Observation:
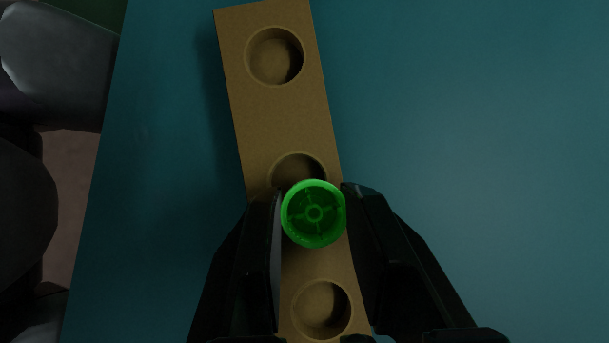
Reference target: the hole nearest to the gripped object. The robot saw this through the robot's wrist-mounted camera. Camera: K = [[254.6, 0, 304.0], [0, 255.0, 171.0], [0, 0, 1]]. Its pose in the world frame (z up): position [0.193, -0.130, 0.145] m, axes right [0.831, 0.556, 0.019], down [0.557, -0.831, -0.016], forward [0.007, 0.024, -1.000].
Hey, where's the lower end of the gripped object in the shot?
x=312, y=208

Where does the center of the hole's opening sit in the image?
x=298, y=182

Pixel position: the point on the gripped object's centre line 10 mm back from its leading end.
x=313, y=211

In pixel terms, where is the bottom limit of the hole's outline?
x=298, y=211

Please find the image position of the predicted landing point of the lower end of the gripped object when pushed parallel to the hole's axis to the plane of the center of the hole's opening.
x=311, y=206

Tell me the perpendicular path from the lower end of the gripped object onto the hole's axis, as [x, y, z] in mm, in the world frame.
[-11.4, 6.0, 0.0]

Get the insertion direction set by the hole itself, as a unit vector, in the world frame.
[0.00, 0.00, -1.00]

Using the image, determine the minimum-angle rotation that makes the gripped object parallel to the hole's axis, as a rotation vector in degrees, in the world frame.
[0, -1, 0]

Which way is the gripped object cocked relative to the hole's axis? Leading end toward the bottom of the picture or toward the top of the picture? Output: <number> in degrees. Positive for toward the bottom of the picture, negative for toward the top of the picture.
0

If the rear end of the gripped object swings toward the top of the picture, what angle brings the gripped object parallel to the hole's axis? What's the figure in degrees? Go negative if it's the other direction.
0

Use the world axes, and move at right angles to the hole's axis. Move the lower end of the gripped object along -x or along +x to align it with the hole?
-x

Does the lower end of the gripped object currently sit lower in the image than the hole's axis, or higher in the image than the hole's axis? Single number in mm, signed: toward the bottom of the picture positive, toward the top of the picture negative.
11.3

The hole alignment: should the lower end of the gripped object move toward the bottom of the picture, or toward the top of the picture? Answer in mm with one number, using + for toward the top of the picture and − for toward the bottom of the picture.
11.3
